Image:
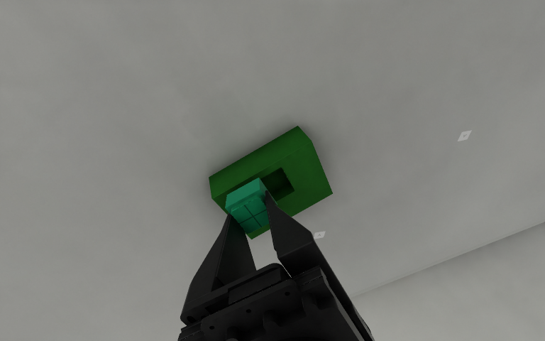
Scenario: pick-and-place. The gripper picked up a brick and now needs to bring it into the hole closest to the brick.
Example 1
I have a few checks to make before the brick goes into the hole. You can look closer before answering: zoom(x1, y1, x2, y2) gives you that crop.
zoom(140, 80, 320, 260)
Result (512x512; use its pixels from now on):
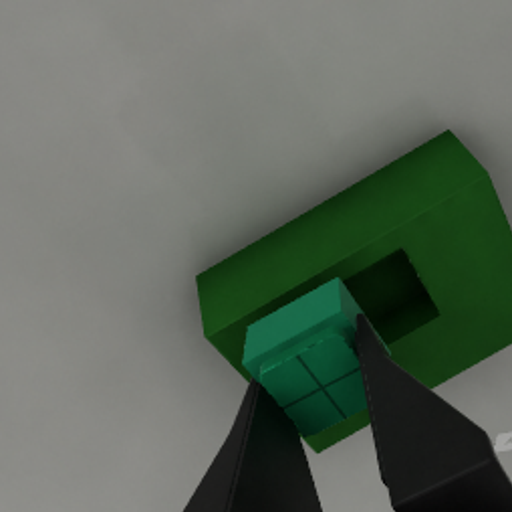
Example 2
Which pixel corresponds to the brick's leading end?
[320, 339]
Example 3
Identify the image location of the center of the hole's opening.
[376, 309]
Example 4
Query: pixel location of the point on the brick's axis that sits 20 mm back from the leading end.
[321, 379]
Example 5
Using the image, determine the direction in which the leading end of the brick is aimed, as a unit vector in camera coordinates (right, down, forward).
[-0.09, -0.45, 0.89]
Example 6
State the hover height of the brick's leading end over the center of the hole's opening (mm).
11.1 mm
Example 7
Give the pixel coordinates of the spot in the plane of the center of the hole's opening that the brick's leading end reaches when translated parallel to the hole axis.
[312, 316]
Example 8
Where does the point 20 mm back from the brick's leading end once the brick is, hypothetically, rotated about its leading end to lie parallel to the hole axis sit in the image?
[336, 385]
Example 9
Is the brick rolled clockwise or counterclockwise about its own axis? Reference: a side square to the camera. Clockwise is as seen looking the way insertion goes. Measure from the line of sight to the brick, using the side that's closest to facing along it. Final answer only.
Counterclockwise
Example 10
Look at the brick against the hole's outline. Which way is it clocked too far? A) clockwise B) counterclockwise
B
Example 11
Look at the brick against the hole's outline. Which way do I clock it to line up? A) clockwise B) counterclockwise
A
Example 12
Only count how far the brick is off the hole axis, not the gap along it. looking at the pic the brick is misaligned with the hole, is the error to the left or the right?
to the left
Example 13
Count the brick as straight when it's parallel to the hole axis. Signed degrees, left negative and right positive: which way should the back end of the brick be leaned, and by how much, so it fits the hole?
+9°
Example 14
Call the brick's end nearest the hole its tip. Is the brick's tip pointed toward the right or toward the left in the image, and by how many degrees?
Toward the right, 9°
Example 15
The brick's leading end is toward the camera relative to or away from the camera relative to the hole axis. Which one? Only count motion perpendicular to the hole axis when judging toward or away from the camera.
Toward
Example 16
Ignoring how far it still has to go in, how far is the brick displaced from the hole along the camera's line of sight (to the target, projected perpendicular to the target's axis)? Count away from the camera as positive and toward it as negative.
-7.7 mm
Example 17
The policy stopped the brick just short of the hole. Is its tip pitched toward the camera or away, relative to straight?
Its tip is pitched away from the camera.
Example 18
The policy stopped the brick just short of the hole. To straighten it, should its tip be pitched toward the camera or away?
Its tip should be pitched toward the camera.
